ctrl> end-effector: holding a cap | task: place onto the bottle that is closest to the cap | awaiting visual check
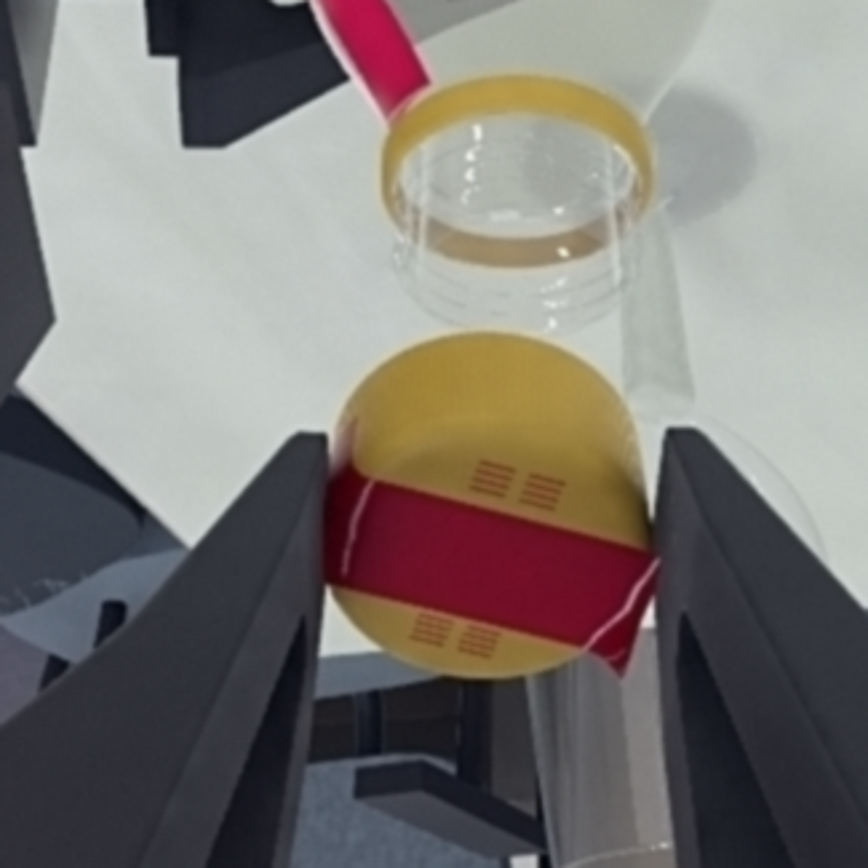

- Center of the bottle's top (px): [518, 281]
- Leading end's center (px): [485, 462]
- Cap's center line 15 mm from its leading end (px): [485, 581]
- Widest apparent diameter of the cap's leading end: 310 px
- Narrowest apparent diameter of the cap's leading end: 250 px
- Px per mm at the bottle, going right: 9.4
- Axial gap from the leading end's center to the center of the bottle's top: 20 mm
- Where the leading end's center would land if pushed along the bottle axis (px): [487, 283]
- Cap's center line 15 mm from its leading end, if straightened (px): [483, 624]
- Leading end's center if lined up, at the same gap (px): [520, 462]
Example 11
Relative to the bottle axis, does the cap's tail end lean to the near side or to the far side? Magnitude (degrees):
Near side, 24.9°
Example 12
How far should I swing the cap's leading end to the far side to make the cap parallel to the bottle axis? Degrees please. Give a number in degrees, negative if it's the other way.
-24.9
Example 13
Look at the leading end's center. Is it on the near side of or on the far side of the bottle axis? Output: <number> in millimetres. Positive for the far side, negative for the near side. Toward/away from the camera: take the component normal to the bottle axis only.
0
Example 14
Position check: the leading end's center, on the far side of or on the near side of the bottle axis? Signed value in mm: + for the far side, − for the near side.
0
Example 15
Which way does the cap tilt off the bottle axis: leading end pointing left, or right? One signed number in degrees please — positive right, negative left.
-0.8
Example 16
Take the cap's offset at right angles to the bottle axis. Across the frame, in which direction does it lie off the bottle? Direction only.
left
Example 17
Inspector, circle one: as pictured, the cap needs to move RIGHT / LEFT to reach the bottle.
Right
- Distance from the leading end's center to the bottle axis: 3 mm
